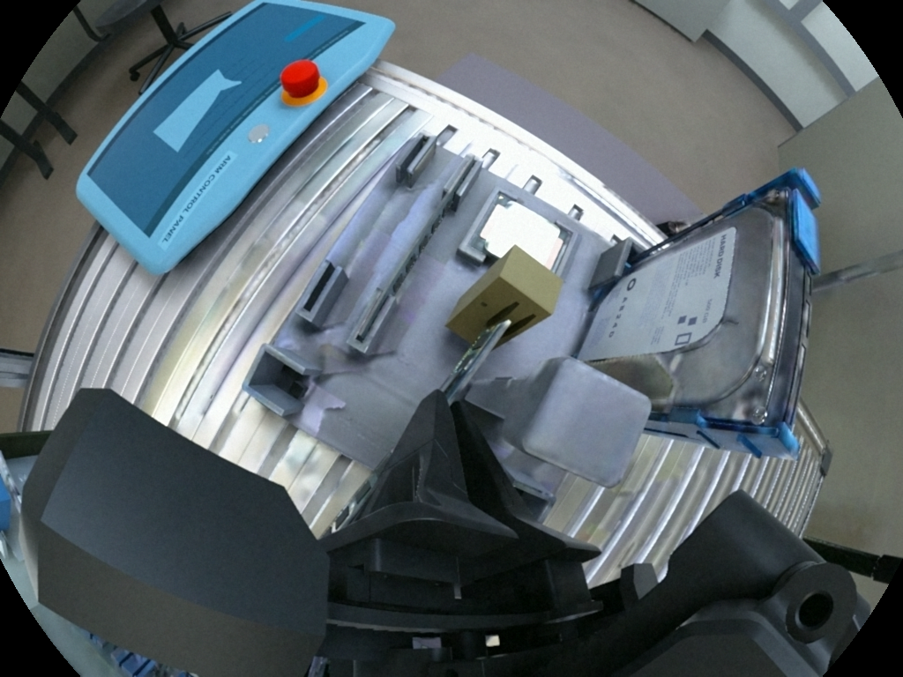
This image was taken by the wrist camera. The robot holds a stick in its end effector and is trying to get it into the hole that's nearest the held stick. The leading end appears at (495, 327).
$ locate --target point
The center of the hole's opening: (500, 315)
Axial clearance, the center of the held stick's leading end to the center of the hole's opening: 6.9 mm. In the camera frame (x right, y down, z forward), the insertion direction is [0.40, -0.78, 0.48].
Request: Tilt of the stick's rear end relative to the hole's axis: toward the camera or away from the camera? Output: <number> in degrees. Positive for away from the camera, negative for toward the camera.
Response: +9

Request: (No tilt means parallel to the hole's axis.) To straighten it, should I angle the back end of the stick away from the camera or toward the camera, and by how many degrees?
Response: Toward the camera, 9 degrees

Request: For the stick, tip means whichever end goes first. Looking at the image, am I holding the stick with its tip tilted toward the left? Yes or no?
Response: No

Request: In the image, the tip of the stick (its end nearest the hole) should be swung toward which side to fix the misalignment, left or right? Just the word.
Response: left
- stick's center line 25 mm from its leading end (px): (464, 368)
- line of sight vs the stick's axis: 66 deg
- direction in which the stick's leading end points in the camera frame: [0.60, -0.74, 0.31]
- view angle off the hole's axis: 54 deg
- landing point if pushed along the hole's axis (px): (499, 316)
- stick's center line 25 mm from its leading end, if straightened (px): (475, 371)
